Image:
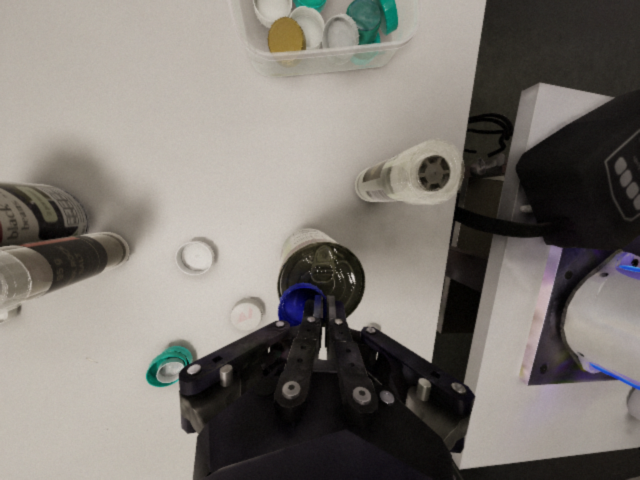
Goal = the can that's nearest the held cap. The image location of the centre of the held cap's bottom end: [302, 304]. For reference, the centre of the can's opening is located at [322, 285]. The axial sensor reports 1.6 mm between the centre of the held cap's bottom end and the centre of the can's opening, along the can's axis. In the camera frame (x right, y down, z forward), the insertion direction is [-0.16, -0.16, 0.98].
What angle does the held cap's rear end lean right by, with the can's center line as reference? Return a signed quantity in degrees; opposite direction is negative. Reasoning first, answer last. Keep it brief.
Leading end at [302, 304]
10 mm back along its center line: [303, 310]
If it were straight, that would be at [303, 310]
The difference has a component of 0.1 px right
At about 1.29 px/mm, that's 0.1 / 1.29 = 0.1 mm
Its rear end leans asin(0.1 / 10) = 1° that way, so its leading end points left
Answer: +1

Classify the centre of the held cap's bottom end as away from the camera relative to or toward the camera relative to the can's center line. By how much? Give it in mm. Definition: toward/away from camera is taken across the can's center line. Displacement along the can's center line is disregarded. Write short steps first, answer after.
Leading end at [302, 304], can at [322, 285]
Gap along the axis ≈ 1.6 mm
Pushed straight in, it lands at [302, 303]
Its miss has a component of 10.4 px away from the camera
Scale that way ≈ 1.12 px/mm
Offset = 10.4 / 1.12 = 9.3 mm
Answer: 9.3 mm away

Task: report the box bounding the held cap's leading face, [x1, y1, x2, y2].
[278, 282, 325, 326]

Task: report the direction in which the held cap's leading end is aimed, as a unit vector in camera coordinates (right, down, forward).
[-0.16, -0.16, 0.97]
